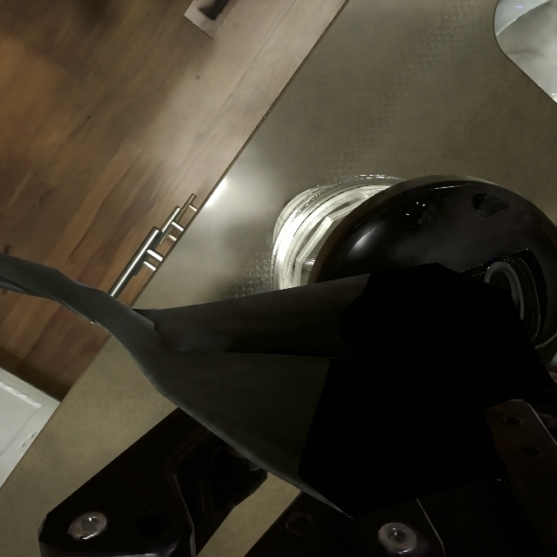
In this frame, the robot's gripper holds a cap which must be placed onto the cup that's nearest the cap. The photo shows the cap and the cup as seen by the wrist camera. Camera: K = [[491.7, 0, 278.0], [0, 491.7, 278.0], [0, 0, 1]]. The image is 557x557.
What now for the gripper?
Swing the cap's rear end 6° up in the image, pivoting on its leading end. Shift the cap 4.8 mm left and 5.5 mm down in the image. Then guide it straight on.

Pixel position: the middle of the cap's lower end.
(431, 303)

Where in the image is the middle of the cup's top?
(392, 296)

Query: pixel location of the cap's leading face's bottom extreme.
(418, 412)

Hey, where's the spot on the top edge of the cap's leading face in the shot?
(446, 173)

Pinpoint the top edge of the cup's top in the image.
(397, 195)

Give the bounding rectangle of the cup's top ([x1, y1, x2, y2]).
[294, 196, 487, 386]

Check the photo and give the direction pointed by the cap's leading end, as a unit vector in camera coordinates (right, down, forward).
[-0.07, -0.33, 0.94]

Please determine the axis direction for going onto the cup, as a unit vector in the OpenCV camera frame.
[-0.09, -0.23, 0.97]

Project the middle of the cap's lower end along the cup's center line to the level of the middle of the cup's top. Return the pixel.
(403, 283)
